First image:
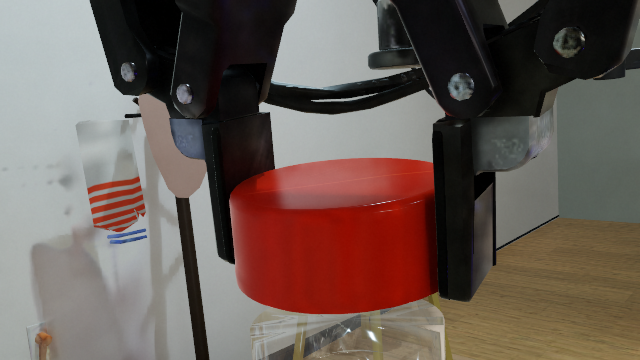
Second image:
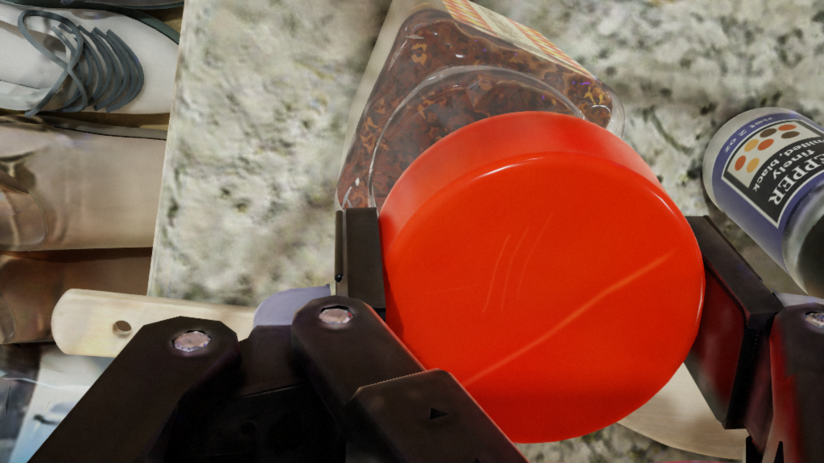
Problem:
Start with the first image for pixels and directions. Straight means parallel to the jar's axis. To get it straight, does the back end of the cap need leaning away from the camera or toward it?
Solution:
Away from the camera
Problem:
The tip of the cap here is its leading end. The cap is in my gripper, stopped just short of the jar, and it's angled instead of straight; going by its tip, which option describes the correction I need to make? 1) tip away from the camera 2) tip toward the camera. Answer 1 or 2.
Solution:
2
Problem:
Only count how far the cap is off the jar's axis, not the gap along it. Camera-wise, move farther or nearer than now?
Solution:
Farther
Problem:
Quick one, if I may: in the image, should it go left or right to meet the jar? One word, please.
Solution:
left
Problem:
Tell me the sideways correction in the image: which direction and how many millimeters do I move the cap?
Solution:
Left, 2 mm
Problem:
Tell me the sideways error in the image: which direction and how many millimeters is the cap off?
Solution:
Right, 2 mm
